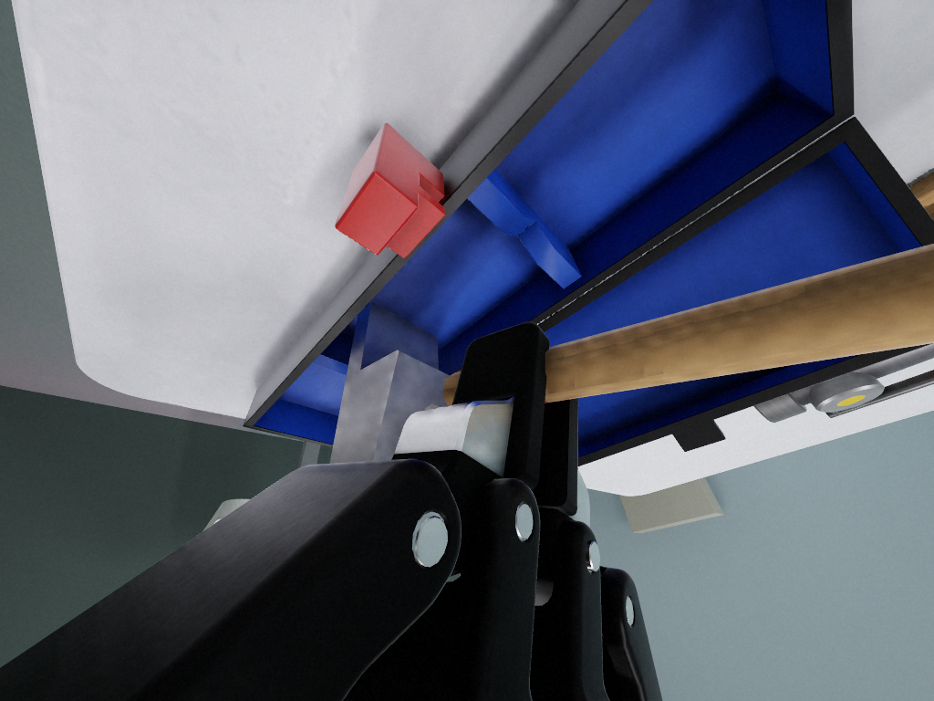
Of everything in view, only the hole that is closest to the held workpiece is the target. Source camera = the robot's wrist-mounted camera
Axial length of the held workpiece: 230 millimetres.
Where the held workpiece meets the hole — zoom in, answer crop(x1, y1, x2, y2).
crop(380, 340, 510, 470)
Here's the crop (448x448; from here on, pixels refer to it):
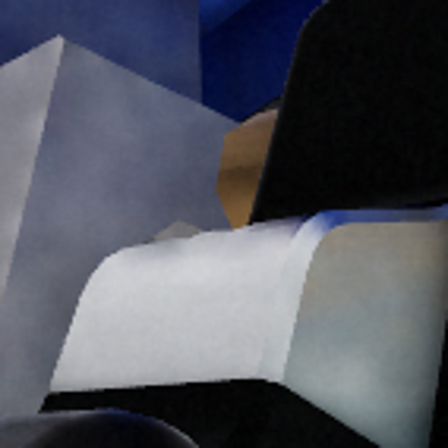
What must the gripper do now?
Tilt the held workpiece's tail end 4° up in the image and 4° toward the camera, pivoting on its leading end. Move the held workpiece 8 mm down in the image. Then guide it straight in.
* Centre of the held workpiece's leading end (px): [261, 188]
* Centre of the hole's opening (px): [190, 295]
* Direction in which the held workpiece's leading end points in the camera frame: [-0.75, 0.24, 0.61]
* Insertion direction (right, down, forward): [-0.69, 0.30, 0.66]
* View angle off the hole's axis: 39°
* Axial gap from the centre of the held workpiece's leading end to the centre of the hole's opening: 13 mm
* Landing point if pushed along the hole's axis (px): [172, 216]
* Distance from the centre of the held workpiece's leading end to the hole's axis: 8 mm
